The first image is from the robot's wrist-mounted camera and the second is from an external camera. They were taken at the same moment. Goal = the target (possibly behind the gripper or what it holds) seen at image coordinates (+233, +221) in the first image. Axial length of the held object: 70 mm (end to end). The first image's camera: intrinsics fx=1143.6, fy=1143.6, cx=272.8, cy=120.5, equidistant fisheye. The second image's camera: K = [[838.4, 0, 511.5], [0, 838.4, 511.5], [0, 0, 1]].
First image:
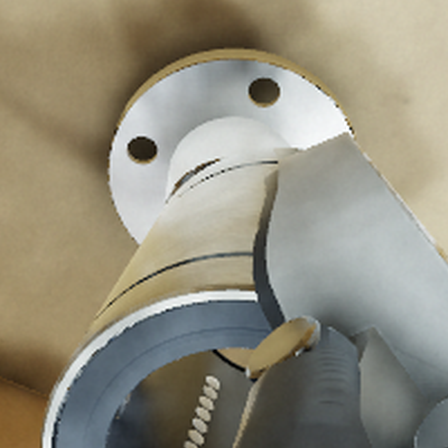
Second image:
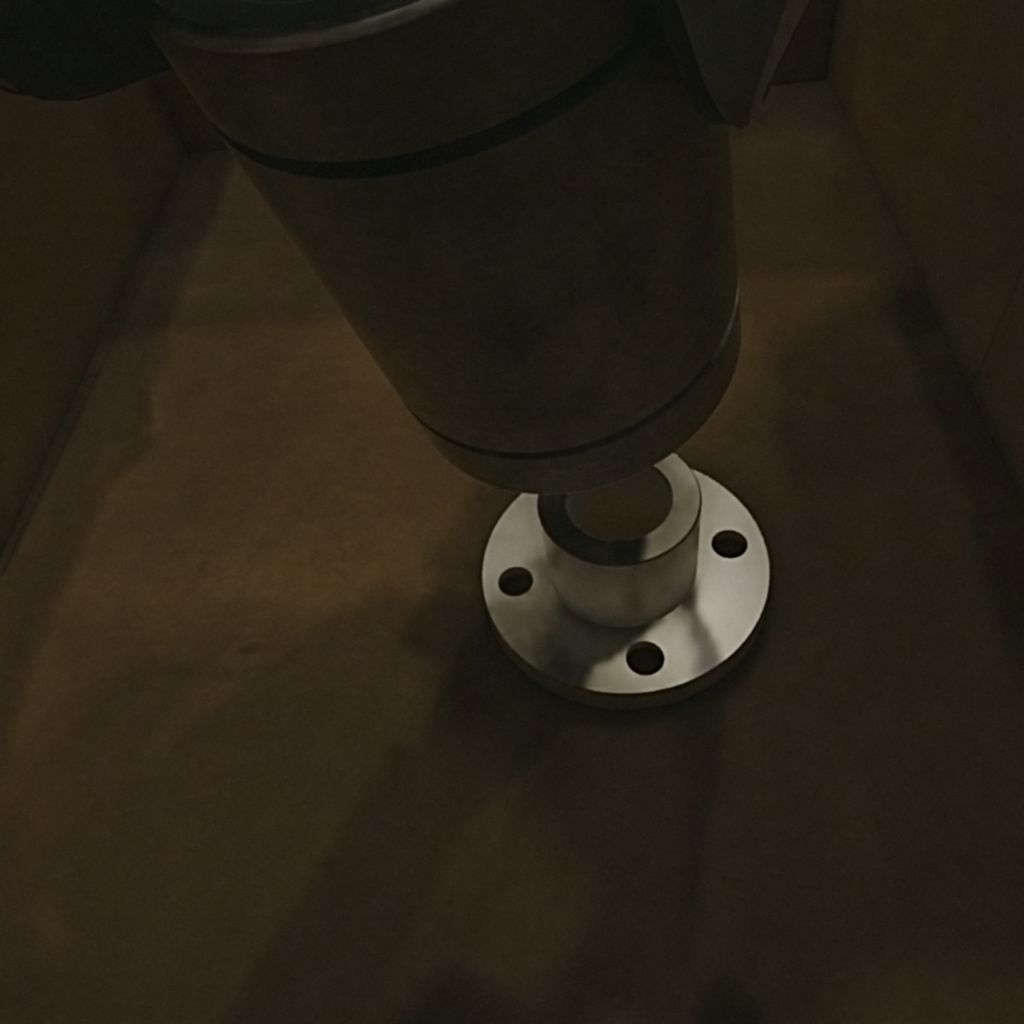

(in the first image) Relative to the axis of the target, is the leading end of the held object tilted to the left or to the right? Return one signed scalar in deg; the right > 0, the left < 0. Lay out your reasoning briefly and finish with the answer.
Leading end at (284, 285)
10 mm back along its center line: (280, 305)
If it were straight, that would be at (286, 316)
The difference has a component of 6.0 px to the left
At about 5.86 px/mm, that's 6.0 / 5.86 = 1.0 mm
Its back end leans asin(1.0 / 10) = 6° that way, so its leading end points to the right
=> 6
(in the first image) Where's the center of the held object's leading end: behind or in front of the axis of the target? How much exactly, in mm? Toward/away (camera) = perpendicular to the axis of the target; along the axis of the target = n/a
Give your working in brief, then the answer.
The first image: leading end at (284, 285), target at (233, 221)
The second image: leading end at (568, 348), target at (617, 497)
Let g be the gap along the axis, d the offset away from the first image's camera, and s the offset to the right in the first image
s ≈ 9.4 mm
In the first image it looks 11.3 mm out along the axis: 0.48 g + 0.88 d - 0.04 s = 11.3
In the second image it looks -6.1 mm across the axis (right is positive): 0.89 d - 0.46 s = -6.1
Solving: g = 28.0 mm, d = -2.0 mm
=> in front, 2.0 mm
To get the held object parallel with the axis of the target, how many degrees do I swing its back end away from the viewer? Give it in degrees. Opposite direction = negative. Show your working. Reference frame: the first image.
If it were straight, the held object would be seen about 32° from end-on
It's seen about 21° from end-on
Its back end leans 32 - 21 = 11° toward the viewer, so its leading end points away from the viewer
=> 11
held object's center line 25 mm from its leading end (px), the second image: (527, 230)
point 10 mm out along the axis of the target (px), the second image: (615, 459)
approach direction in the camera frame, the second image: [0.14, 0.61, 0.78]
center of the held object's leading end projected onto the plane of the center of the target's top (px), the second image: (581, 467)
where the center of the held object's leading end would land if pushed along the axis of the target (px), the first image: (280, 211)
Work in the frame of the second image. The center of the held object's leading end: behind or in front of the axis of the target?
behind
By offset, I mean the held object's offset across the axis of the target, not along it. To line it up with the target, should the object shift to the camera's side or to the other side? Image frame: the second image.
the camera's side
